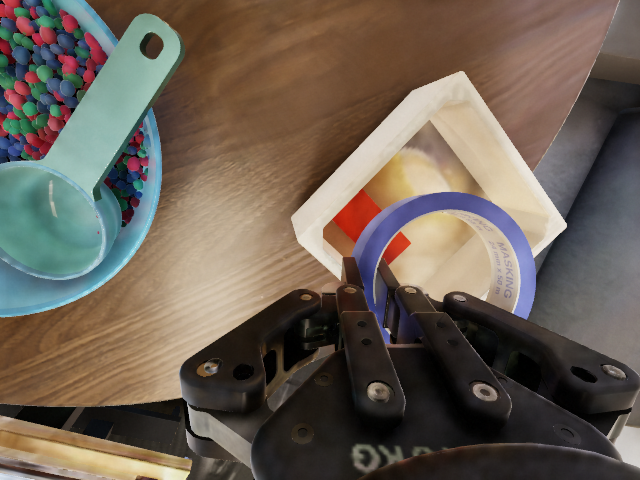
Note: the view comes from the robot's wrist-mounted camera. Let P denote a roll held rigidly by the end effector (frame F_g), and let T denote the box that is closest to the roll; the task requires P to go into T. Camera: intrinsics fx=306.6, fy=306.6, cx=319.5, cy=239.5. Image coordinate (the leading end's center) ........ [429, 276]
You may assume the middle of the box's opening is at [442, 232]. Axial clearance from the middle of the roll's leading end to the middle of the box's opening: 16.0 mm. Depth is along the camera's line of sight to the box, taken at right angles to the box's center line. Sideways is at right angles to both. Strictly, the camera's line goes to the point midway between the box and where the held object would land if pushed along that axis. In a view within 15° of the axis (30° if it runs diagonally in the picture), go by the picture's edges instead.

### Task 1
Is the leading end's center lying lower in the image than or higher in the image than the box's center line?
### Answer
lower

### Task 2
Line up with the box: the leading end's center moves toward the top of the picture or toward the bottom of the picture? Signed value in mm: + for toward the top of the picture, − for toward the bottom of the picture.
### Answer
26.7

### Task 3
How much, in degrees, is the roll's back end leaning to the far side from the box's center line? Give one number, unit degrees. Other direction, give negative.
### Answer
-10

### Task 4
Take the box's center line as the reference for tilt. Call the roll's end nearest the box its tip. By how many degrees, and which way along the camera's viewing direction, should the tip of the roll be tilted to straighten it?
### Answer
10° toward the camera

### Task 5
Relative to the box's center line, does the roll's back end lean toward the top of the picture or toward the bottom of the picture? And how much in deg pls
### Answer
up, 7 deg
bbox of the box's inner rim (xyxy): [310, 87, 557, 346]
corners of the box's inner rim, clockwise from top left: [460, 87], [557, 226], [427, 346], [310, 240]
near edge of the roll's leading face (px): [359, 236]
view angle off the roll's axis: 27 deg
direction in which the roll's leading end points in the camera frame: [-0.08, -0.09, 0.99]
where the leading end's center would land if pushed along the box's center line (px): [416, 267]
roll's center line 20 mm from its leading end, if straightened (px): [447, 291]
